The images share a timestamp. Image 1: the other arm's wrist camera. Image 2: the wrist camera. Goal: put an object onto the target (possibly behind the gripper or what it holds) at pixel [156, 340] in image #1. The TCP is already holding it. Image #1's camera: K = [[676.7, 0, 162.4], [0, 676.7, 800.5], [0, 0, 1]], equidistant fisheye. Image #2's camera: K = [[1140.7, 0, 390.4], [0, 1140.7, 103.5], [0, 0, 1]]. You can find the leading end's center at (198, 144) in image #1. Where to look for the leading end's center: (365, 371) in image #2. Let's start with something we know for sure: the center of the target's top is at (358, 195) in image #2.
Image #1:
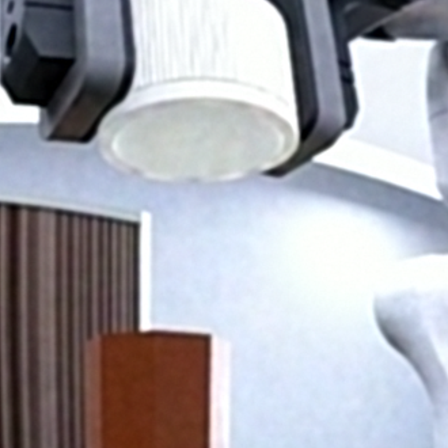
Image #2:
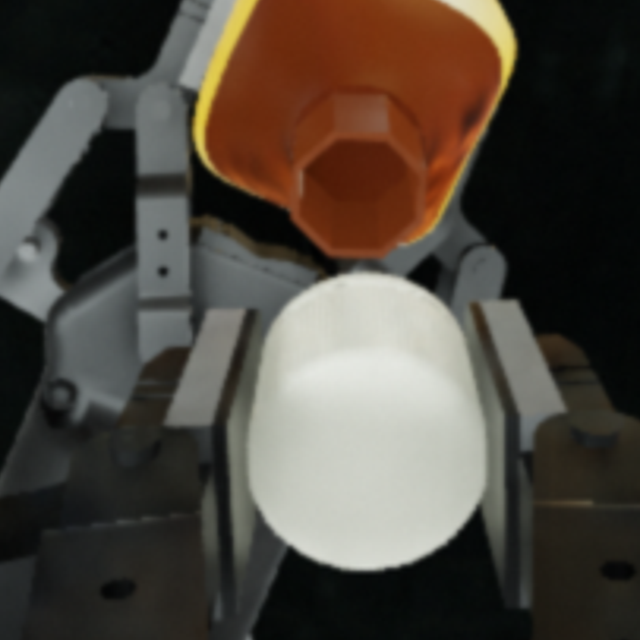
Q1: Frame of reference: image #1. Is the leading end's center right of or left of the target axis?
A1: Right
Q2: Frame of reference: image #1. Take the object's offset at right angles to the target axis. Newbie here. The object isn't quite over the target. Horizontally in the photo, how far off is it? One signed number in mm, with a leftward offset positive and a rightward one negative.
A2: -6 mm
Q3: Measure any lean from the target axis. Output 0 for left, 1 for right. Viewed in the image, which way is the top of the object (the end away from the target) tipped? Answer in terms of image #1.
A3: 0
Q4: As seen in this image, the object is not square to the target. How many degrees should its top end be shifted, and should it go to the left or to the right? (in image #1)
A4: 2 degrees, to the right
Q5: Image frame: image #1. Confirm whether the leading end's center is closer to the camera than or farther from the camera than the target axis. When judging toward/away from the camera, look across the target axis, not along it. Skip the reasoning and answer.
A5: Closer
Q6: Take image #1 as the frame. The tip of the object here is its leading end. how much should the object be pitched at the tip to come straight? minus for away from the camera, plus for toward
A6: -4°
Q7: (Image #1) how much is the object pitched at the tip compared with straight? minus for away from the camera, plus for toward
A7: +4°
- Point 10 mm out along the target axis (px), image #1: (157, 284)
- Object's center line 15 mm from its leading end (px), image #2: (367, 423)
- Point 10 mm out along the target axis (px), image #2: (359, 219)
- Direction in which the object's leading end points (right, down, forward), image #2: [-0.04, -0.20, 0.98]
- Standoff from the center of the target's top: 32 mm
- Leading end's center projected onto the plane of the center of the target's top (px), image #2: (361, 273)
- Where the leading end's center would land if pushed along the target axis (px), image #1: (198, 329)
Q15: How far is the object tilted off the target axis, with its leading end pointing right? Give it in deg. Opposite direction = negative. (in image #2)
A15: 0
